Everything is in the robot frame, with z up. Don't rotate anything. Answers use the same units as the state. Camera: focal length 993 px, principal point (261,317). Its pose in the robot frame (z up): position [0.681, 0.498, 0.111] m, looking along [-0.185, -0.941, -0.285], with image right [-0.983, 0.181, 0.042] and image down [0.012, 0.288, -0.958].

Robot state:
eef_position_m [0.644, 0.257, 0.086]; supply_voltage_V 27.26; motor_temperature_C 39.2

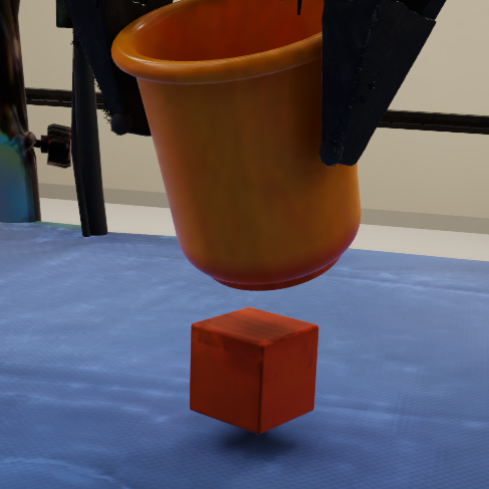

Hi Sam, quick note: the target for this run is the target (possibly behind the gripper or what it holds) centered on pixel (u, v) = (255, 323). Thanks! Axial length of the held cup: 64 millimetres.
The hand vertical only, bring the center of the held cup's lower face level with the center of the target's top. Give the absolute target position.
[0.644, 0.257, 0.068]

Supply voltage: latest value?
27.26 V
